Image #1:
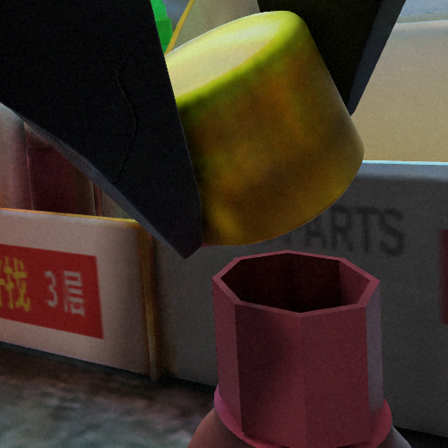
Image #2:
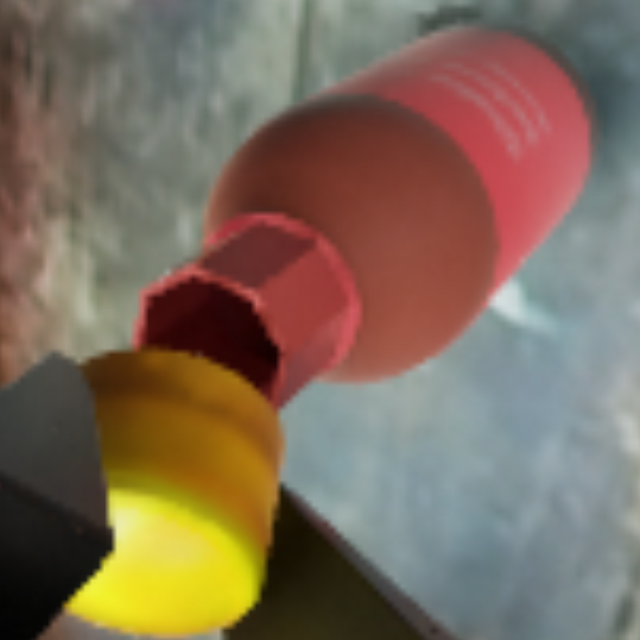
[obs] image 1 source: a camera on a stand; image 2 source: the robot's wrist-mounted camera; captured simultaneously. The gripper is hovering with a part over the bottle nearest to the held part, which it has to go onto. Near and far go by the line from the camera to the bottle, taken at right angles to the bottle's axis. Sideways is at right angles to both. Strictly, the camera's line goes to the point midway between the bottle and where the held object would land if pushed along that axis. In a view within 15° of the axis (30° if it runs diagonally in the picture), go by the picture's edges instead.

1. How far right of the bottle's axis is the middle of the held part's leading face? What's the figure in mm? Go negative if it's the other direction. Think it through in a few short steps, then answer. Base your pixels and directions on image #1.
Leading end at (268, 188), bottle at (293, 279)
Gap along the axis ≈ 17.7 mm
Pushed straight on, it lands at (273, 285)
Its miss has a component of 19.8 px left
Scale that way ≈ 5.85 px/mm
Offset = 19.8 / 5.85 = 3.4 mm
Answer: -3.4
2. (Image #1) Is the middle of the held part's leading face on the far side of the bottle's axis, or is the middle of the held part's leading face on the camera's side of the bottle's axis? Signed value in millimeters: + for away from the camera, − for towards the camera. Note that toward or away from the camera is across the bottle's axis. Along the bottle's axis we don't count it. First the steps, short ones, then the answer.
Image #1: leading end at (268, 188), bottle at (293, 279)
Image #2: leading end at (168, 421), bottle at (207, 351)
Let g be the gap along the axis, d the offset away from image #1's camera, and s the offset to the right in image #1
s ≈ -3.4 mm
In image #1 it looks 15.1 mm out along the axis: 0.92 g + 0.4 d + 0.01 s = 15.1
In image #2 it looks 4.4 mm across the axis (down is positive): -0.61 d - 0.8 s = 4.4
Solving: g = 17.6 mm, d = -2.8 mm
Answer: -2.8
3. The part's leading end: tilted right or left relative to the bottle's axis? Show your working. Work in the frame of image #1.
Leading end at (268, 188)
20 mm back along its center line: (216, 91)
If it were straight, that would be at (262, 73)
The difference has a component of 45.3 px left
At about 6.11 px/mm, that's 45.3 / 6.11 = 7.4 mm
Its tail end leans asin(7.4 / 20) = 22° that way, so its leading end points right
Answer: Right
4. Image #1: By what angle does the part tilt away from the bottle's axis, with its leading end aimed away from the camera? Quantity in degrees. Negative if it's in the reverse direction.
16
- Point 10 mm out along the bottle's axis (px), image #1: (290, 225)
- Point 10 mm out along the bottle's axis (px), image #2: (175, 377)
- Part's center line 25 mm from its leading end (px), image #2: (132, 563)
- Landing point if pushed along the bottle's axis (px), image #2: (226, 372)
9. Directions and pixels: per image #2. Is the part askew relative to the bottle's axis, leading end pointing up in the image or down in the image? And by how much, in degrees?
Up, 26°
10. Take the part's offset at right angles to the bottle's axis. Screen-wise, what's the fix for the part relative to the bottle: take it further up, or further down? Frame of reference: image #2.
Take it further up on the screen.
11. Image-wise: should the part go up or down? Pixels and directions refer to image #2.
Up
